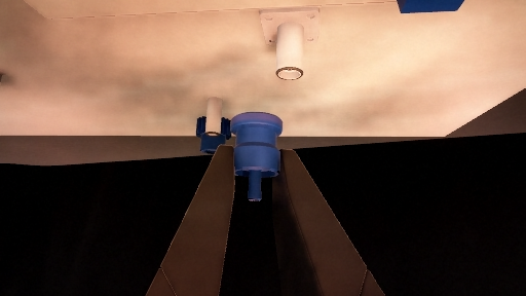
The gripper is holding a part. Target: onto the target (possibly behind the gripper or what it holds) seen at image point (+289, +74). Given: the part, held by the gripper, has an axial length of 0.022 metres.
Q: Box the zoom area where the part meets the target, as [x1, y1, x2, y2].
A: [100, 0, 370, 270]
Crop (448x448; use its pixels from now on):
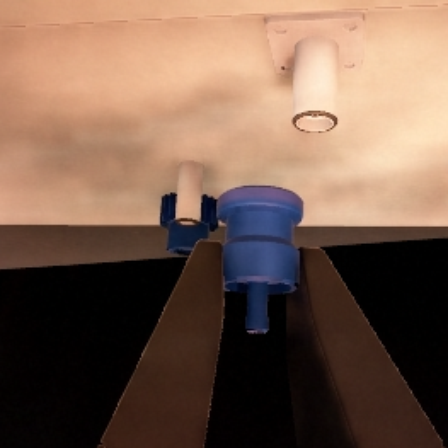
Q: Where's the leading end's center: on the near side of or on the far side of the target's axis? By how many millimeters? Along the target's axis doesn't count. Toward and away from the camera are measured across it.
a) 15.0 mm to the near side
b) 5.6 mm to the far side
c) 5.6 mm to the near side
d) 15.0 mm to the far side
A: c
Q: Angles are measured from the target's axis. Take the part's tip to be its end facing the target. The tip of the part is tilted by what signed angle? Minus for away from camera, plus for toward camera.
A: -3°
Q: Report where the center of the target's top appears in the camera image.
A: [314, 123]
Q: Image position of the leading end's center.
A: [260, 200]
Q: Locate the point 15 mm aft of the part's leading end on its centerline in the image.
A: [257, 288]
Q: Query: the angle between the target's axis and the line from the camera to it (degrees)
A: 65
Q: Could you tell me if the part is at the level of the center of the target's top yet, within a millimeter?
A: No
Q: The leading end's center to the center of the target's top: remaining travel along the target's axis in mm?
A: 16.7 mm
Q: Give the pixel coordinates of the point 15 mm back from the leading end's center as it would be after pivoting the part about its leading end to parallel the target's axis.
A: [256, 289]
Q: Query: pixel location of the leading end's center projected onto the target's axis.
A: [313, 211]
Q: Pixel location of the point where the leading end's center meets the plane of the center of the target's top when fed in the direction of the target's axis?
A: [264, 108]
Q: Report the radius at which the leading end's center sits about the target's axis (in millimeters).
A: 10.7
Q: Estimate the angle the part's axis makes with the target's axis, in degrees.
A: 4
